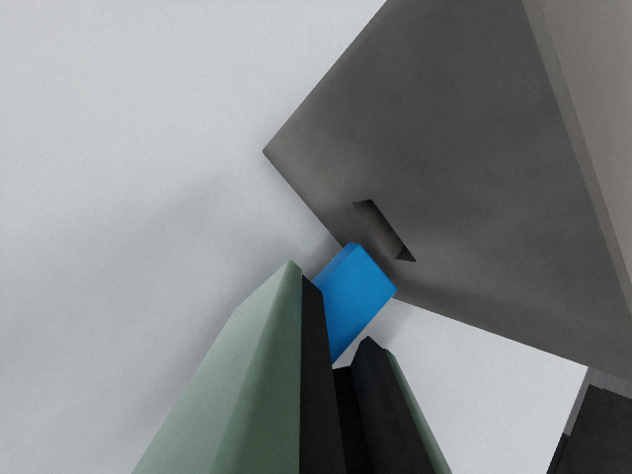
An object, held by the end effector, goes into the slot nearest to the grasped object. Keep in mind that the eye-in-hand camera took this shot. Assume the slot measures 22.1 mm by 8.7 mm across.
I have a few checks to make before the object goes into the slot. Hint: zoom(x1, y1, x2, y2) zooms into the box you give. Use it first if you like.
zoom(260, 180, 460, 380)
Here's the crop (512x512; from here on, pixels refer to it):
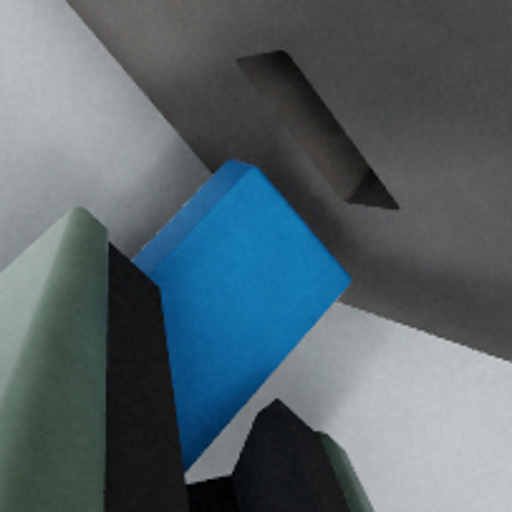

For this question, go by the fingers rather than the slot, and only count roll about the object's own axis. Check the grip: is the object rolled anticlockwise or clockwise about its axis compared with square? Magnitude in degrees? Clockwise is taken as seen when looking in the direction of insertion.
clockwise, 2°

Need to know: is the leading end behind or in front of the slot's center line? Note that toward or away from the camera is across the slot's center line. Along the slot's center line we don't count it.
behind

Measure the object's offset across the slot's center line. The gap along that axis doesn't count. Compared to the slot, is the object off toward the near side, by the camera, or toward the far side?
Toward the far side, 14.7 mm.

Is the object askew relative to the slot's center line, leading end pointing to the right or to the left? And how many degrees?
right, 4°

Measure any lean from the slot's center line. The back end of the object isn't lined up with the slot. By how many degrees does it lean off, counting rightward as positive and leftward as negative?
-4°

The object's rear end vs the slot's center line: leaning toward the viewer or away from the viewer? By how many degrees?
away, 7°

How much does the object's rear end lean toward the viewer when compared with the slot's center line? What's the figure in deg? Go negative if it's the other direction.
-7

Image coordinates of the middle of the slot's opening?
(317, 134)

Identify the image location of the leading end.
(292, 218)

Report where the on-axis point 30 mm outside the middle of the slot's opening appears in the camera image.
(129, 365)

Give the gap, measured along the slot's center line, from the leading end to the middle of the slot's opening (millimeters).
3.5 mm

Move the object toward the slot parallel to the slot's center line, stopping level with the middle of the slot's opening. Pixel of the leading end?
(308, 197)

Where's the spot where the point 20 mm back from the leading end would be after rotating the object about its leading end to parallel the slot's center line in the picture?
(190, 347)
